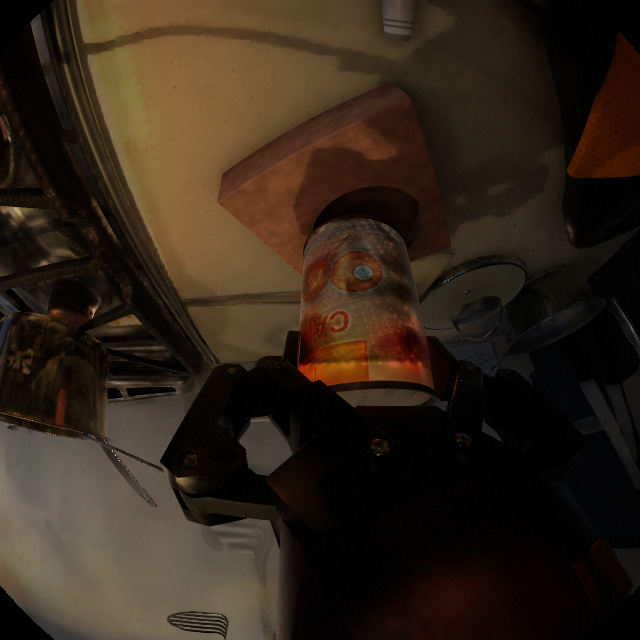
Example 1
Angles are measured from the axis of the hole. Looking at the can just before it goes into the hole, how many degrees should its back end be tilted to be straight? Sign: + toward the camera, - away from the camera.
-6°
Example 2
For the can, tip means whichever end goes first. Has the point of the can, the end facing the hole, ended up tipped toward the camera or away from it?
Away from it
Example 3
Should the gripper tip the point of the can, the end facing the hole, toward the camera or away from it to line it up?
Toward the camera
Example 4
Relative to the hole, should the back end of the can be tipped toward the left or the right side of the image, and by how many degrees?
Toward the right side, 6 degrees
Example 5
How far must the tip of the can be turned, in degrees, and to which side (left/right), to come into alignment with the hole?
6 degrees, left
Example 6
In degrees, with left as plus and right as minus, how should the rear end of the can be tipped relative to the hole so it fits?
-6°
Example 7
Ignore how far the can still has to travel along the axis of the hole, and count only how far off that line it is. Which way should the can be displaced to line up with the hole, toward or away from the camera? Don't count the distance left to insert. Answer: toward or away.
toward
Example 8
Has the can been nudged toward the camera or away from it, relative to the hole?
Away from it
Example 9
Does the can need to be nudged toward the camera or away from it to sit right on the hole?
Toward it
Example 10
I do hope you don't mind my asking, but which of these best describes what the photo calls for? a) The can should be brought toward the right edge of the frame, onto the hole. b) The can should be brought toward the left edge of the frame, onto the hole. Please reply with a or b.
a
